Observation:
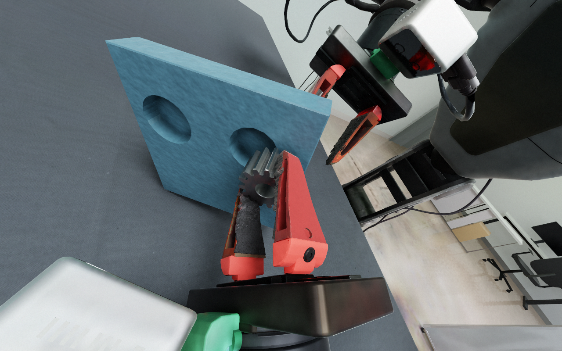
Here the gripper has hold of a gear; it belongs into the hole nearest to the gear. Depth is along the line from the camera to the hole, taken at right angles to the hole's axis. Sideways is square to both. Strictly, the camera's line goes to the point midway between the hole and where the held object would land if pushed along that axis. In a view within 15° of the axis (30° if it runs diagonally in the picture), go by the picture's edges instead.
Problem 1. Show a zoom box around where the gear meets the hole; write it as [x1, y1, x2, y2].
[170, 80, 330, 240]
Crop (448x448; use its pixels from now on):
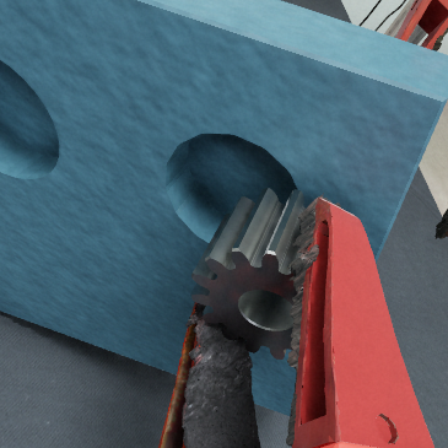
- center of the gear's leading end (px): (291, 247)
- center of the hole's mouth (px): (233, 200)
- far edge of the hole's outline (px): (211, 245)
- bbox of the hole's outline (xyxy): [165, 133, 302, 256]
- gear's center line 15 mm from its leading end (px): (278, 283)
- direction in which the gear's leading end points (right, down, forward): [0.22, -0.68, 0.70]
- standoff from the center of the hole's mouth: 5 mm
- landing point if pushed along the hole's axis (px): (296, 236)
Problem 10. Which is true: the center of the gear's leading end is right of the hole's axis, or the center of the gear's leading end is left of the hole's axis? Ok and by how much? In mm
right, 22 mm
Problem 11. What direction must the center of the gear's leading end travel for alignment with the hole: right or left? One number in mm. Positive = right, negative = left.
-22
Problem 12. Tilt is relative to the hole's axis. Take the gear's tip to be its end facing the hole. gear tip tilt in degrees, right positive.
-3
